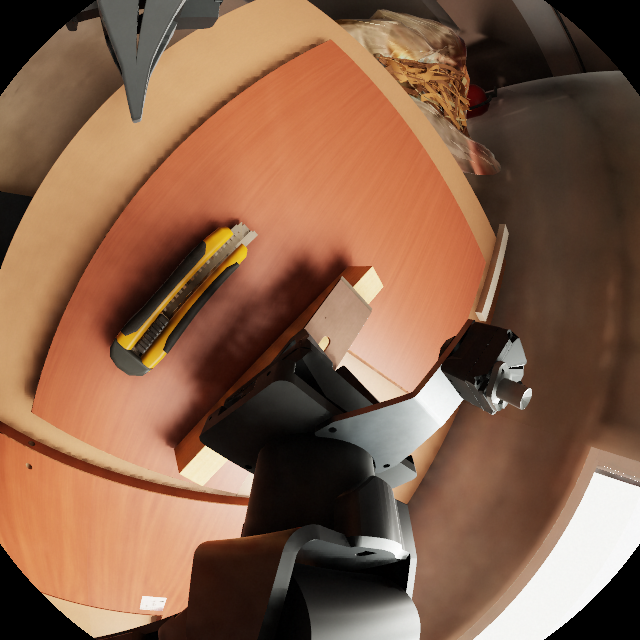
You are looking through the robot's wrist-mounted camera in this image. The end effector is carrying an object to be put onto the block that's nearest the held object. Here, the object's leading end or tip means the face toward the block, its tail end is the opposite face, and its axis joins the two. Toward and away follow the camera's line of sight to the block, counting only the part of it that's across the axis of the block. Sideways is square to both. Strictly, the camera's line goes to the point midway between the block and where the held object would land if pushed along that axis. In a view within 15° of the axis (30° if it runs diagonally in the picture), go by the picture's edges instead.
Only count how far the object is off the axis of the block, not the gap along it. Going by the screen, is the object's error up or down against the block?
The error is up on the screen.
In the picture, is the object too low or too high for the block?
It's too high in the picture.
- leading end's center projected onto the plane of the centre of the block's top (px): [292, 361]
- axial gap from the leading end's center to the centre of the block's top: 2.11 cm
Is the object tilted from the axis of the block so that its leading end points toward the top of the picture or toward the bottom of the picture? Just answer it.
down
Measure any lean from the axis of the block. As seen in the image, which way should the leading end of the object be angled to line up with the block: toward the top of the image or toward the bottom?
top
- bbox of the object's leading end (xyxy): [219, 275, 372, 470]
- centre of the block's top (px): [289, 375]
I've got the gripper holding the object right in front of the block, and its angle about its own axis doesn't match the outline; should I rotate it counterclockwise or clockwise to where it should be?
Rotate it 4.1° clockwise.
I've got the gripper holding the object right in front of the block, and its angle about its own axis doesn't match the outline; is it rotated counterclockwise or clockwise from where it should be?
It's rotated 4.1° counterclockwise from where it should be.
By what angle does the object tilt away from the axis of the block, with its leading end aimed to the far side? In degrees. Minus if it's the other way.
11.0
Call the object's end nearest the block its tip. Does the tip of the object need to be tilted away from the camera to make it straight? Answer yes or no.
no
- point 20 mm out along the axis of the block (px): [301, 383]
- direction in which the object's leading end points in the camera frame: [-0.49, 0.09, 0.86]
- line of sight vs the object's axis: 26.9°
